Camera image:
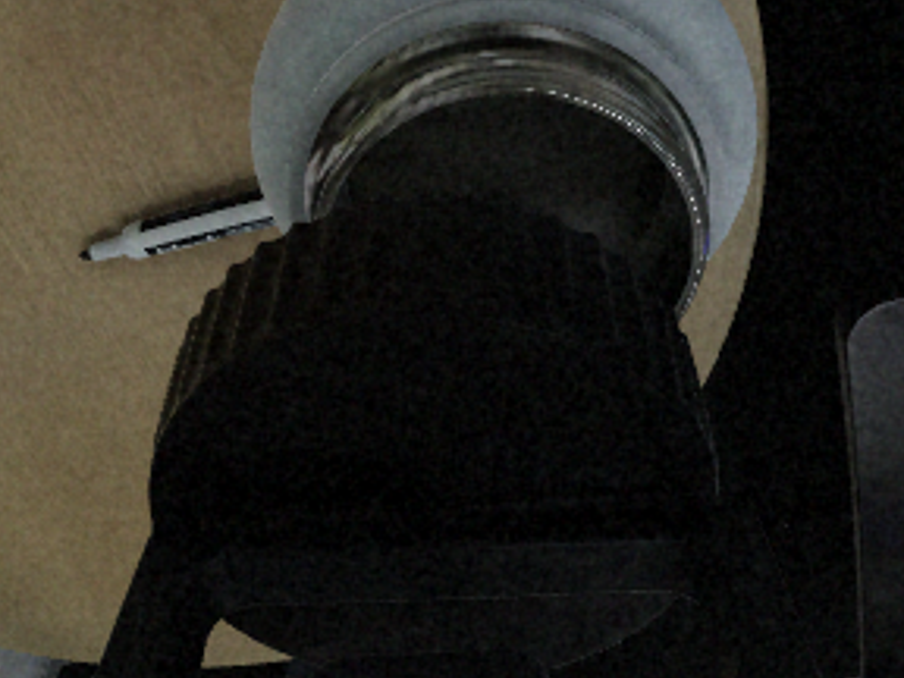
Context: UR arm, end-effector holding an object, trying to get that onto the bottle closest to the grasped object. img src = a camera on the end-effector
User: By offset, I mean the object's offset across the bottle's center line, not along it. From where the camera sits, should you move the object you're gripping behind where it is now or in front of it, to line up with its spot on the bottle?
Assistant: In front
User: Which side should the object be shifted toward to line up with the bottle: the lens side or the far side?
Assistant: the lens side
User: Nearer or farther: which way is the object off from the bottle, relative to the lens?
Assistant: Farther
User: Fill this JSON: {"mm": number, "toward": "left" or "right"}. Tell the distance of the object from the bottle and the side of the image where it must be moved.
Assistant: {"mm": 10.1, "toward": "right"}
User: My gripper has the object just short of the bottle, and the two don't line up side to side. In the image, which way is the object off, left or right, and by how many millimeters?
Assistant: Left, 10.1 mm
